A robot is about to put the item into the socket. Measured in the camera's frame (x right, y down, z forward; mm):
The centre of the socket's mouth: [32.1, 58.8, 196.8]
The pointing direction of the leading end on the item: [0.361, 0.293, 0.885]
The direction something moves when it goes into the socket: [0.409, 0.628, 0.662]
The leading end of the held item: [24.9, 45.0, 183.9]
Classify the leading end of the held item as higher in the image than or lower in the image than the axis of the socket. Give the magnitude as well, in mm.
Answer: higher, 1.1 mm

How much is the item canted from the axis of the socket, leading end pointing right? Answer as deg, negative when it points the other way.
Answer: -1

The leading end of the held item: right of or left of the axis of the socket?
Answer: right

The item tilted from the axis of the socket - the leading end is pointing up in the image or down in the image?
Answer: up
